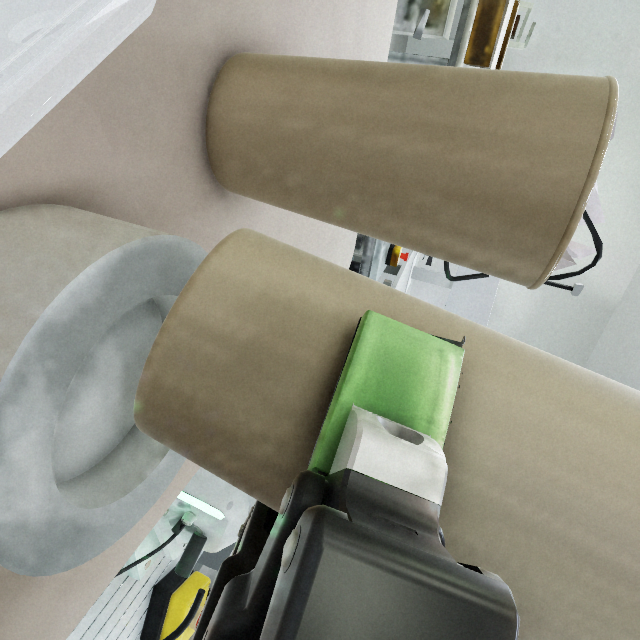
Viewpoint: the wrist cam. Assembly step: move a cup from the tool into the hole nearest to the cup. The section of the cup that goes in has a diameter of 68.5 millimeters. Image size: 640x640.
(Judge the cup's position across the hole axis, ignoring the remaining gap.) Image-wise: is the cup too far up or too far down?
Too far up
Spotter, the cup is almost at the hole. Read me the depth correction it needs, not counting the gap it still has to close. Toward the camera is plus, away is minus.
-13.8 mm
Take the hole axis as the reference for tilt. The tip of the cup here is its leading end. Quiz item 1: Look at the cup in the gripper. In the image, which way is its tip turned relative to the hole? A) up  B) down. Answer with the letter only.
A
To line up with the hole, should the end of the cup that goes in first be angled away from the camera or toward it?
away
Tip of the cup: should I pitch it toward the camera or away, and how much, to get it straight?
Away, 16°
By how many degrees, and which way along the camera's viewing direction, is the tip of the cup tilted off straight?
16° toward the camera
